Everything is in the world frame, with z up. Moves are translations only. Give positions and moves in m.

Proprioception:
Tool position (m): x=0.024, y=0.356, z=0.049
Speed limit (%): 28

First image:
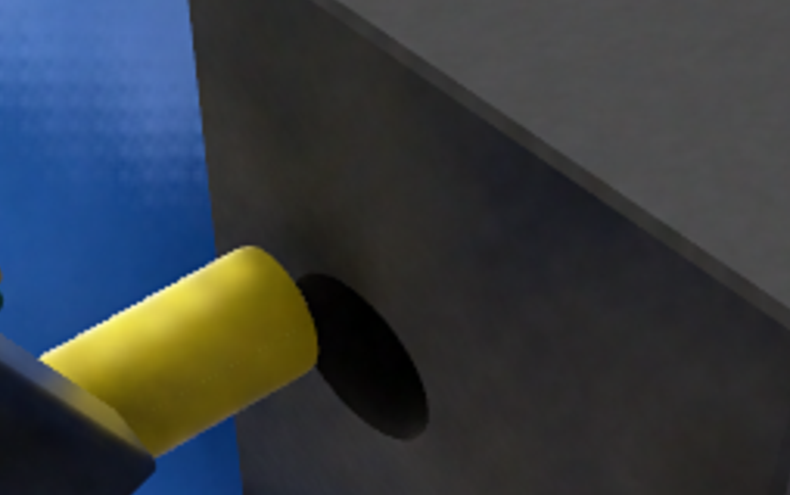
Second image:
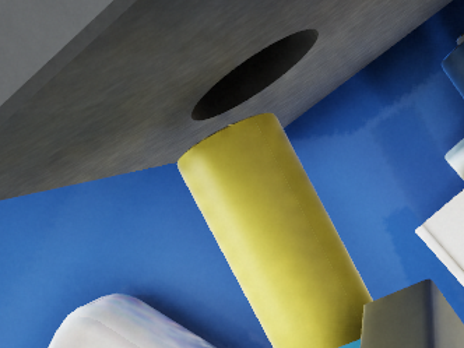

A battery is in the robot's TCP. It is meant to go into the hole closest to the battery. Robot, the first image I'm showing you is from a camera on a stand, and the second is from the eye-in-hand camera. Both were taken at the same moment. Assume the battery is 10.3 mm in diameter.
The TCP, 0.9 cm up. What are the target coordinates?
x=0.024, y=0.356, z=0.058
